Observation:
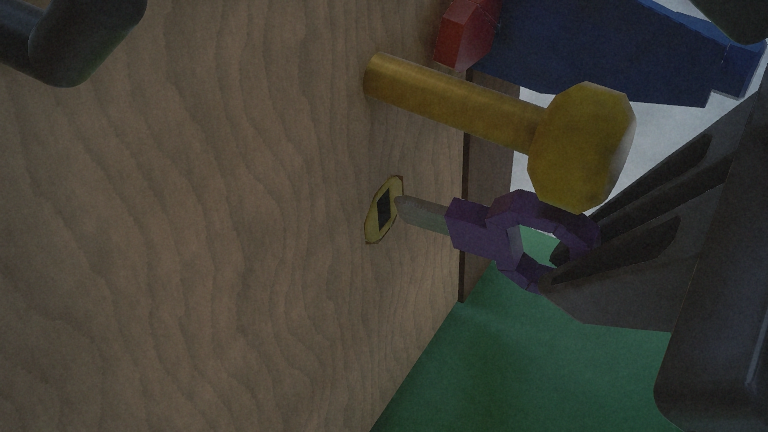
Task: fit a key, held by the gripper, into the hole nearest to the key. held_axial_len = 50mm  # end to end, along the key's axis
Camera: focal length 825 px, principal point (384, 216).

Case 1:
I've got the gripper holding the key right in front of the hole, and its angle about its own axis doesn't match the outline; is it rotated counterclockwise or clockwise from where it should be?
It's rotated 12° counterclockwise from where it should be.
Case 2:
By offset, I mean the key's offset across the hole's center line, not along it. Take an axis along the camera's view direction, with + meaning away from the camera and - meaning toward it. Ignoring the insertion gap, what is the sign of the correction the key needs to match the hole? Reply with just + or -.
+
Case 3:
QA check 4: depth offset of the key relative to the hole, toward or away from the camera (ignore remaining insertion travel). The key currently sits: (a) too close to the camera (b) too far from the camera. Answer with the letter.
a
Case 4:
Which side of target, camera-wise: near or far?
Near.
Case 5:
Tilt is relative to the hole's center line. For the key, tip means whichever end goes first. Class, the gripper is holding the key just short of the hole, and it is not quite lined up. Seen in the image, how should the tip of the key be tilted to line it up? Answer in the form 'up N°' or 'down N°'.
up 7°
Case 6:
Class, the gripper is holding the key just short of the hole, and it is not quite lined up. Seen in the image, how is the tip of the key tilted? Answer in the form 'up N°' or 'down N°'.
down 7°
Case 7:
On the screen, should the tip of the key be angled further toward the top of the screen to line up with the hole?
Yes
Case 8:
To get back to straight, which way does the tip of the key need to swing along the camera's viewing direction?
Toward the camera
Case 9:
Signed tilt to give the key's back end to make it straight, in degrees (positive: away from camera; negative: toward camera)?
+4°
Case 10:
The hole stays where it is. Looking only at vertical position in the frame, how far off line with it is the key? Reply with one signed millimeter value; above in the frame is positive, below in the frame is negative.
+2.1 mm
